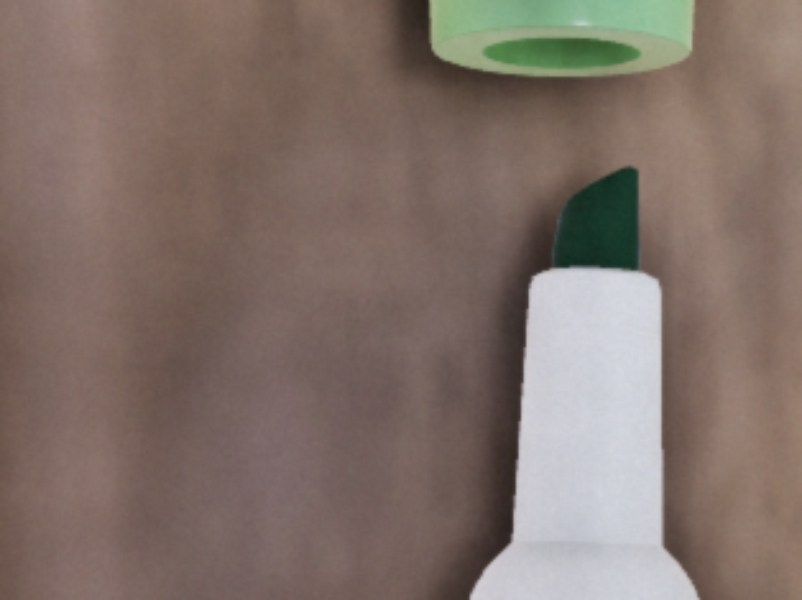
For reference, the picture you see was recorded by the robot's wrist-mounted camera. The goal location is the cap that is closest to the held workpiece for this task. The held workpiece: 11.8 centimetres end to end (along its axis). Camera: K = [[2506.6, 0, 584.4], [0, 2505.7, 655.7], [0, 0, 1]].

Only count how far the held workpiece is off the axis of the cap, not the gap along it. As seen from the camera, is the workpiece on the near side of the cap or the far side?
far
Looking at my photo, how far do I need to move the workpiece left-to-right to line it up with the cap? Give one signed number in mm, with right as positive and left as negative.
-3.1 mm
